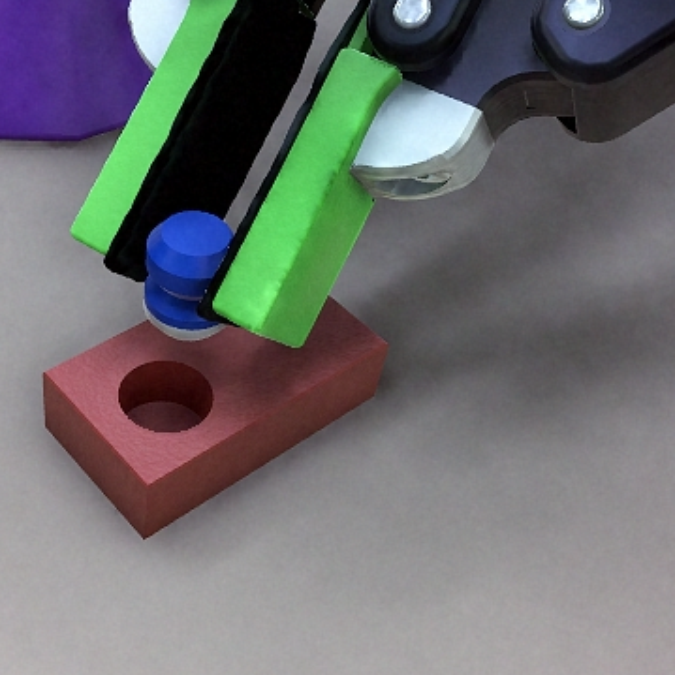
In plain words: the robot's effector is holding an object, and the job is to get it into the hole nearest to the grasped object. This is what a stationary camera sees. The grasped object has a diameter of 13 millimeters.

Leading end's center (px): (187, 317)
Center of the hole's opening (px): (165, 395)
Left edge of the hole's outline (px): (118, 391)
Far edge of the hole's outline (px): (169, 360)
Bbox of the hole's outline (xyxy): [117, 360, 213, 432]
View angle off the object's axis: 46 degrees
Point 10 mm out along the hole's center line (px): (169, 349)
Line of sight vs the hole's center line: 41 degrees
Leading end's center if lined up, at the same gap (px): (169, 345)
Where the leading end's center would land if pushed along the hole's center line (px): (183, 367)
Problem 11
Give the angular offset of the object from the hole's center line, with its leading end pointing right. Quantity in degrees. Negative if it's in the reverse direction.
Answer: 0
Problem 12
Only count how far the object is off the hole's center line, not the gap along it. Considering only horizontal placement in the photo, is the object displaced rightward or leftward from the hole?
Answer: It's displaced rightward.
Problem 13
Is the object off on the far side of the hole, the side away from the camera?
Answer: Yes
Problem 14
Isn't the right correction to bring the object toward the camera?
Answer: Yes
